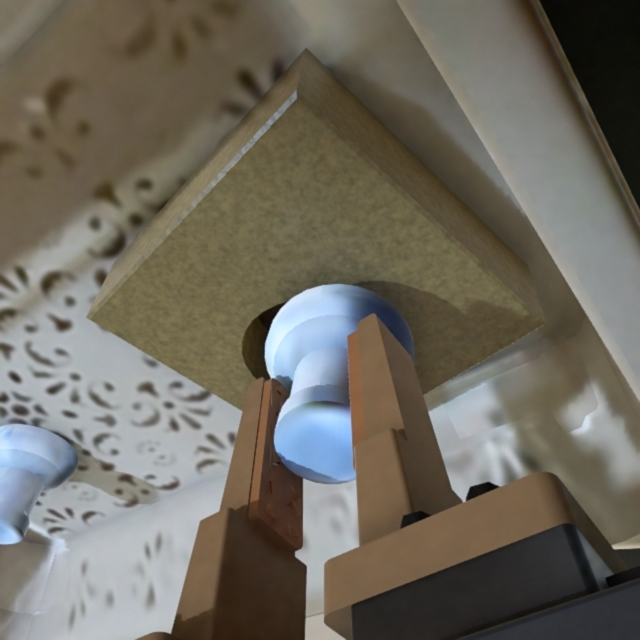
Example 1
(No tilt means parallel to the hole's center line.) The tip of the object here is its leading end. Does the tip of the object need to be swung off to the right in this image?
No.
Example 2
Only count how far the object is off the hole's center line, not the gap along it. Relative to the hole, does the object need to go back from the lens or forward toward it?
Back from the lens, 13.8 mm.
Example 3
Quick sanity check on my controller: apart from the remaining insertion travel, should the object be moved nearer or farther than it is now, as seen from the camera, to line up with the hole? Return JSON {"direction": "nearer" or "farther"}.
{"direction": "farther"}
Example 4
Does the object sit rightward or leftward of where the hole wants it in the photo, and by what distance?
Rightward, 6.3 mm
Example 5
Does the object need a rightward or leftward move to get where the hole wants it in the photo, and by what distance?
Leftward, 6.3 mm
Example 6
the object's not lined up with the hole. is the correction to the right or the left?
to the left
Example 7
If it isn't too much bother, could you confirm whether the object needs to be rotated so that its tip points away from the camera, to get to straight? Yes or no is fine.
No
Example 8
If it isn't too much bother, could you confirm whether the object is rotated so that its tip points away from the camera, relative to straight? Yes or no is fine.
Yes
